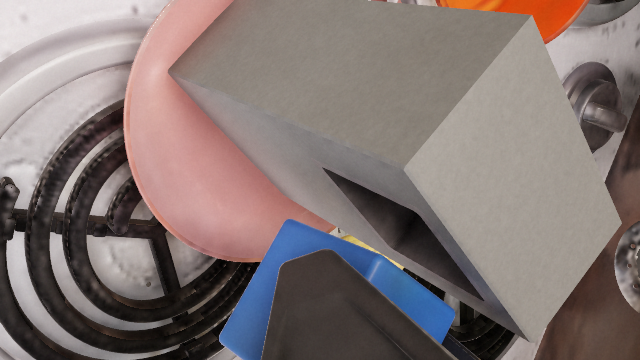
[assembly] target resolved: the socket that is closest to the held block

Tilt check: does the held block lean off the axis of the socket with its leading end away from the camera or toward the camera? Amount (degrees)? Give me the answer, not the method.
toward, 1.1 degrees
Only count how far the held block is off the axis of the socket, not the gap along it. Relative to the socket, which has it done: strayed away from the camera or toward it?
toward
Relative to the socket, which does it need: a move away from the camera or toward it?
away
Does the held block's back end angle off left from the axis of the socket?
no
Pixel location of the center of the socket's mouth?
[401, 233]
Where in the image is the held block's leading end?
[371, 263]
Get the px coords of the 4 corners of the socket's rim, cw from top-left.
[320, 165], [417, 212], [486, 303], [390, 247]
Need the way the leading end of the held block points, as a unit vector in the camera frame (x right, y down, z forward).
[0.48, -0.85, 0.19]
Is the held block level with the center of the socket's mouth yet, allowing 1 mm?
no
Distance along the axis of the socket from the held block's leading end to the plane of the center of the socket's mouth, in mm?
9 mm
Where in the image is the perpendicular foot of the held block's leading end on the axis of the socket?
[374, 266]
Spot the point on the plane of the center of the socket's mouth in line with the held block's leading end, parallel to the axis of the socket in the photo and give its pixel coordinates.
[399, 228]
